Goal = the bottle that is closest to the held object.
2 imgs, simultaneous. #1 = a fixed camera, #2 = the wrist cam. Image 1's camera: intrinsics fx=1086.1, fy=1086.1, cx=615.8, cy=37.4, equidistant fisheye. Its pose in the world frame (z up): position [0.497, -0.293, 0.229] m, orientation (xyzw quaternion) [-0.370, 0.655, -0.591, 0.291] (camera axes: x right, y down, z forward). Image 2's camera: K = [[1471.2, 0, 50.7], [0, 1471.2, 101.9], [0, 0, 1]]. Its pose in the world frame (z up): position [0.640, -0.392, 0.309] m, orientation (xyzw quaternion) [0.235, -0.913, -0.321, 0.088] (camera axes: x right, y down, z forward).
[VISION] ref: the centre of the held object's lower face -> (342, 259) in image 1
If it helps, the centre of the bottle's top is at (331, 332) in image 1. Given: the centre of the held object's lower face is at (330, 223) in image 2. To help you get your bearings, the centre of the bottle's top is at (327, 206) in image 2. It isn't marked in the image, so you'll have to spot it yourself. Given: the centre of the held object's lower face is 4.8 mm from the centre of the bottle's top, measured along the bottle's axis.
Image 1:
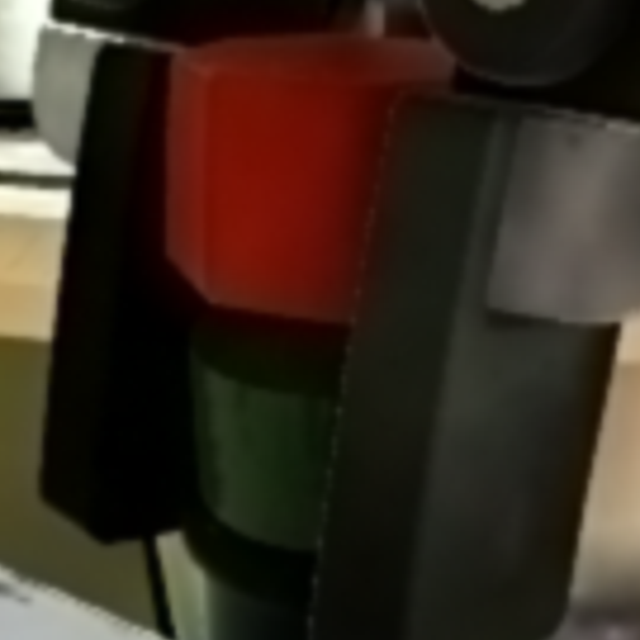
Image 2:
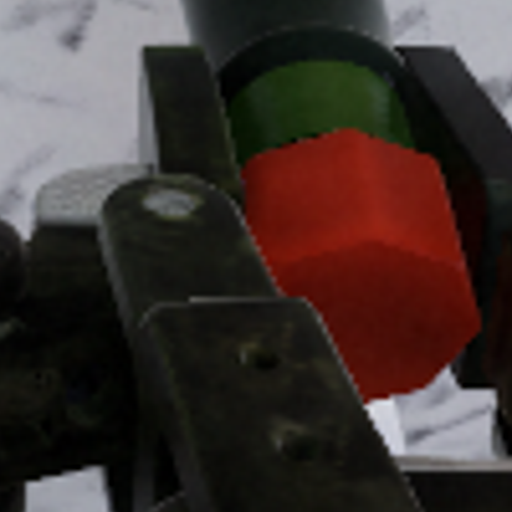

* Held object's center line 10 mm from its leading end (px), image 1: (342, 119)
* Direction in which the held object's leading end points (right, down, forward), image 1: [-0.06, 0.99, 0.12]
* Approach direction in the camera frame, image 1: [-0.06, 0.99, 0.13]
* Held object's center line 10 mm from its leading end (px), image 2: (346, 296)
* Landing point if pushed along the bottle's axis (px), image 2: (322, 191)
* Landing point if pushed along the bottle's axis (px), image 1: (343, 321)
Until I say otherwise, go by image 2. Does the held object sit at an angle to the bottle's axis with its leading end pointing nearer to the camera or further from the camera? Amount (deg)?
1° further
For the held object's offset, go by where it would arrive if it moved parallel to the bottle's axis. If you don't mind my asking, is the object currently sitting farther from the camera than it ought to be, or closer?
closer
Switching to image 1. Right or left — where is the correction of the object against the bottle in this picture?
Left
